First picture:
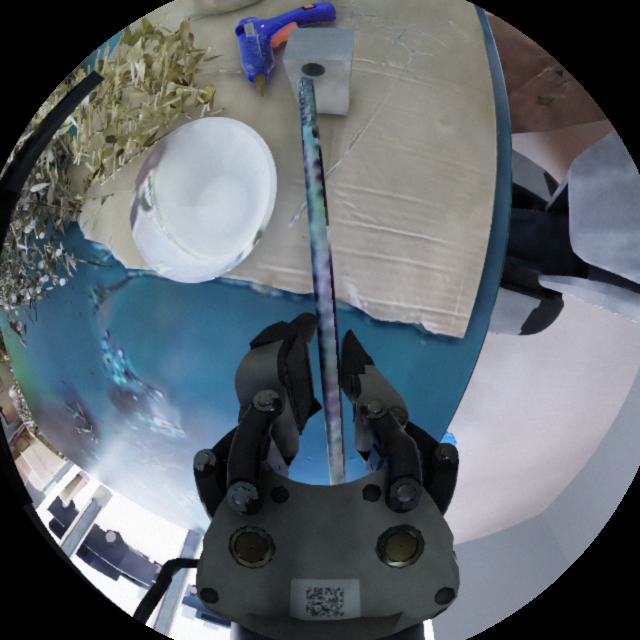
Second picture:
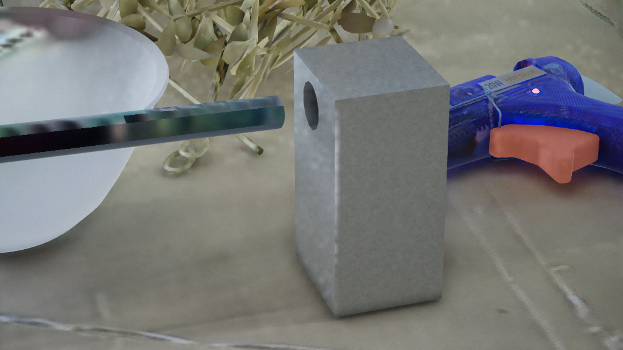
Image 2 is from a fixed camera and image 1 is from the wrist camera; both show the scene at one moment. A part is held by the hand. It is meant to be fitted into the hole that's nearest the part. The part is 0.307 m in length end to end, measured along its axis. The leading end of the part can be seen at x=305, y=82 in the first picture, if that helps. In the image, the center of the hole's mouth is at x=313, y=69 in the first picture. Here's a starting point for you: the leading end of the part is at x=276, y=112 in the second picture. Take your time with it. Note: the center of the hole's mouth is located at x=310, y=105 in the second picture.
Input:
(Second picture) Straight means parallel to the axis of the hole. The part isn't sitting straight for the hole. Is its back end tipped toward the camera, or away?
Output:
Toward
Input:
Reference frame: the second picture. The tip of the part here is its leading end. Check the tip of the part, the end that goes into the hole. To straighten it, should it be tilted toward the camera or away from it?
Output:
Toward the camera
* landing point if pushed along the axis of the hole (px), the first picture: x=307, y=72
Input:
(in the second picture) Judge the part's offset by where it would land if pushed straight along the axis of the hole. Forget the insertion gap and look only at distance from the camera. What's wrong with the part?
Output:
Too far from the camera.
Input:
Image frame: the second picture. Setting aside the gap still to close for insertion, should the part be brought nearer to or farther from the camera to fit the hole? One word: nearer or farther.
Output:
nearer
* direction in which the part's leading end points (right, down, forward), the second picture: [0.87, -0.12, 0.48]
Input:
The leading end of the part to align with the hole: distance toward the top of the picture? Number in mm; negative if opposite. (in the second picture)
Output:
0.5
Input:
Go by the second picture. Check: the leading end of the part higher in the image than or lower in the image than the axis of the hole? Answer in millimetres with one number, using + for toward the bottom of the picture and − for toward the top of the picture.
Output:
0.5
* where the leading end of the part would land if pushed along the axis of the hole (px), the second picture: x=306, y=108
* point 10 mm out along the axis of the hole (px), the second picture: x=279, y=110
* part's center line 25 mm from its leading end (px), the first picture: x=307, y=108
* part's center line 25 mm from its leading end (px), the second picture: x=202, y=120
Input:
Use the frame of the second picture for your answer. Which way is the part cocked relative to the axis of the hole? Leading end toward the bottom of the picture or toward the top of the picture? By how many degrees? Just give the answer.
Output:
down, 1°
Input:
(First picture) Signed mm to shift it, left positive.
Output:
-3.6 mm
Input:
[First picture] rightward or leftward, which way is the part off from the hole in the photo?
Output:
leftward
